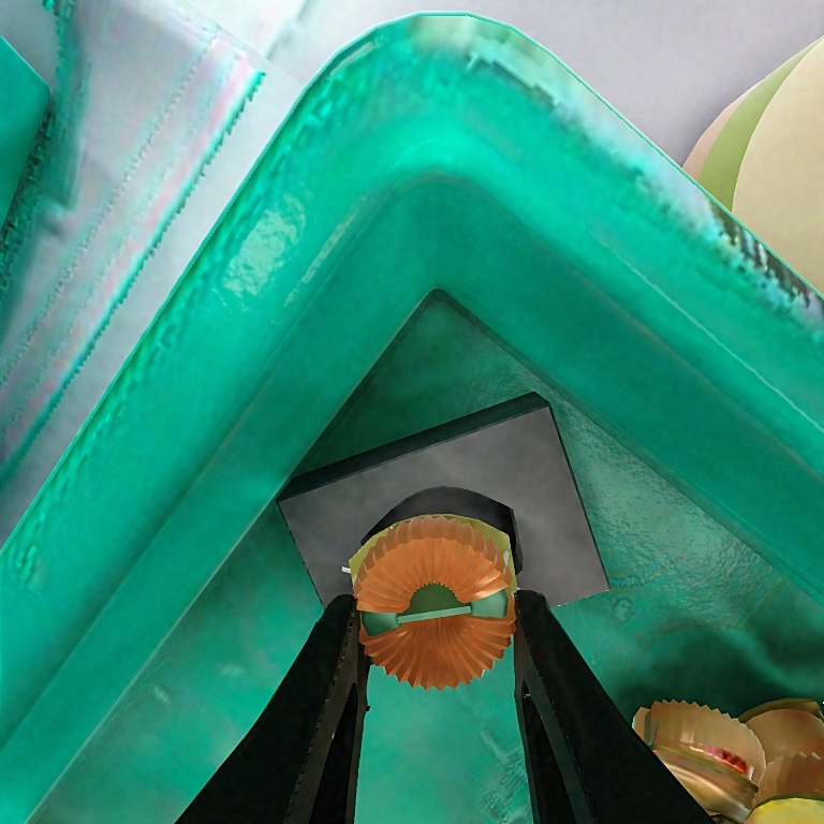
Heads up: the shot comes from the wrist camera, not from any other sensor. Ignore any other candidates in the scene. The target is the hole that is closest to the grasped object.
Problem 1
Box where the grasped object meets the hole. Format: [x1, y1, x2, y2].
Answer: [280, 380, 630, 730]
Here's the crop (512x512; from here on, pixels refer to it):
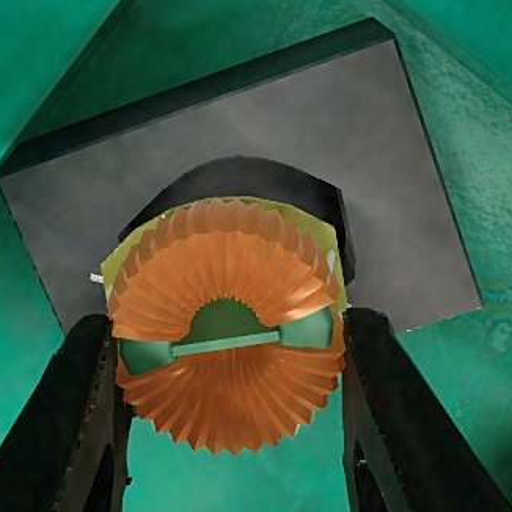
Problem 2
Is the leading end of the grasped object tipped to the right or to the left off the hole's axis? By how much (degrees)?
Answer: Right, 1 deg
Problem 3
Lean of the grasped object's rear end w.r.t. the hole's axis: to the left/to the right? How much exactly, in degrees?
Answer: Left, 1 deg
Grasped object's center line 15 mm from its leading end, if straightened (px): (224, 358)
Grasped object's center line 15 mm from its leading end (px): (222, 344)
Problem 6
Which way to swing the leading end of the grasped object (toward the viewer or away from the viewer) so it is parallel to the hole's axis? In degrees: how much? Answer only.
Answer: Toward, 7 deg
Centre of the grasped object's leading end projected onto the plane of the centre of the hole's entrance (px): (222, 252)
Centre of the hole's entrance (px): (242, 250)
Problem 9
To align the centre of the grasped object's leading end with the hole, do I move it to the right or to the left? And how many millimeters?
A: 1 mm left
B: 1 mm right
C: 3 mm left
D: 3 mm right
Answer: D
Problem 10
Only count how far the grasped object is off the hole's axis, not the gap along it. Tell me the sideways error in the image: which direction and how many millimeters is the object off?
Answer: Left, 3 mm
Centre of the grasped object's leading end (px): (223, 294)
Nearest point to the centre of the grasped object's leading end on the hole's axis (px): (245, 293)
